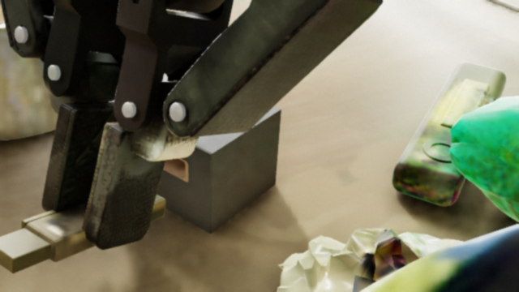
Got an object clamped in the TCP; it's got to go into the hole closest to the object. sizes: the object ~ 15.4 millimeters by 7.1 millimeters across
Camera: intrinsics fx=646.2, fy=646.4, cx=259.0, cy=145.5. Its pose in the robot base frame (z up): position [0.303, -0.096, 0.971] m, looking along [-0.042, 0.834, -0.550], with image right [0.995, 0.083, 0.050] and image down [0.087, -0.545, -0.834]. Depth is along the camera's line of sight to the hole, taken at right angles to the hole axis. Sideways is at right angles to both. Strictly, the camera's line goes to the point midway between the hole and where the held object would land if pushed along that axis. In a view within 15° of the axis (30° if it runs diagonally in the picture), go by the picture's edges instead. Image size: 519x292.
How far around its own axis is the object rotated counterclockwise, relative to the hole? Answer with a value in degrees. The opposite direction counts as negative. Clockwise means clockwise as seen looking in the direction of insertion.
+3
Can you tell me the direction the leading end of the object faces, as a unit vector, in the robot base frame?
[0.53, 0.82, -0.23]
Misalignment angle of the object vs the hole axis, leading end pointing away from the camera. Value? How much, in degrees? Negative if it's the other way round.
+9
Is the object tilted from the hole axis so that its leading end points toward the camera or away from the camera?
away
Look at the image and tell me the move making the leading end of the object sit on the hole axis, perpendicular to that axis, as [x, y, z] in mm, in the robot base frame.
[-4.2, 2.7, 5.3]
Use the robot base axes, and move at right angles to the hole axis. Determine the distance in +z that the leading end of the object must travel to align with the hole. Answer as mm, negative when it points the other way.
+5.3
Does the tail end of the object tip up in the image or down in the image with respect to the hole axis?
up
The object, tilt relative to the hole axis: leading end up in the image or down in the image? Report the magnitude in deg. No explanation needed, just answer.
down, 10 degrees
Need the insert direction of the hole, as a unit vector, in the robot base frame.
[0.54, 0.84, 0.00]
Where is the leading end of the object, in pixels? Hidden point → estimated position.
[149, 199]
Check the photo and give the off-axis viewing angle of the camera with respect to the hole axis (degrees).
55 degrees
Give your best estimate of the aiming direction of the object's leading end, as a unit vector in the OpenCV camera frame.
[0.58, -0.21, 0.79]
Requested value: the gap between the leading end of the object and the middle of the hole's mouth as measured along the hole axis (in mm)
14.2 mm
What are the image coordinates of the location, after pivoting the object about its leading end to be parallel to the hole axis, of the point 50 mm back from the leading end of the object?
[21, 282]
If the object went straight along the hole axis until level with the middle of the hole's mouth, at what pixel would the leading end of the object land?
[179, 180]
